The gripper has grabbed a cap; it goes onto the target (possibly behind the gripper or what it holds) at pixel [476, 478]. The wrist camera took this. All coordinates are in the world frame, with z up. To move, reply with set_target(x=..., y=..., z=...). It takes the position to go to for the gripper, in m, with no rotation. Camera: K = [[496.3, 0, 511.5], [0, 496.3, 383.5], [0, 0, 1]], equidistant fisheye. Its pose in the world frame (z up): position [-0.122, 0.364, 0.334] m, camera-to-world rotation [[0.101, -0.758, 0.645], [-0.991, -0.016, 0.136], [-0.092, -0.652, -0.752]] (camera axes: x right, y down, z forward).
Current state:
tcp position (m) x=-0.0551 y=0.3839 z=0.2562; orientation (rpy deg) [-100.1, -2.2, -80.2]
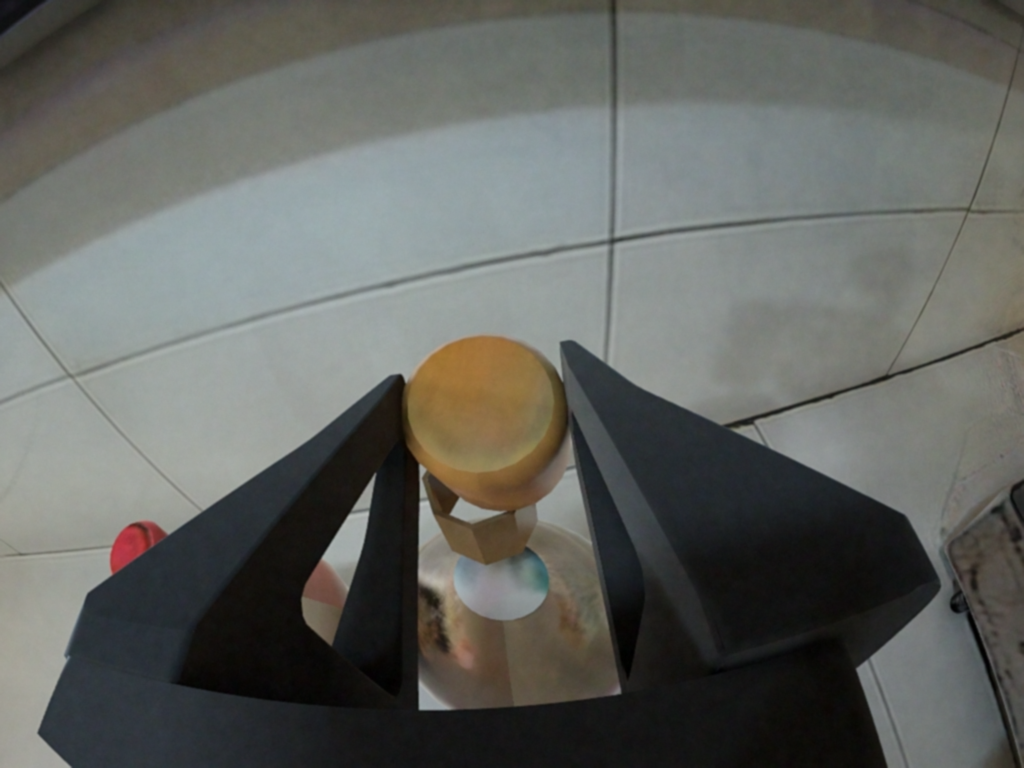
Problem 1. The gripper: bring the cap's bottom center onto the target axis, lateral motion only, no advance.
set_target(x=-0.0606, y=0.3907, z=0.2562)

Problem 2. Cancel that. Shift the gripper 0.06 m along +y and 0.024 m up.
set_target(x=-0.0551, y=0.4439, z=0.2802)
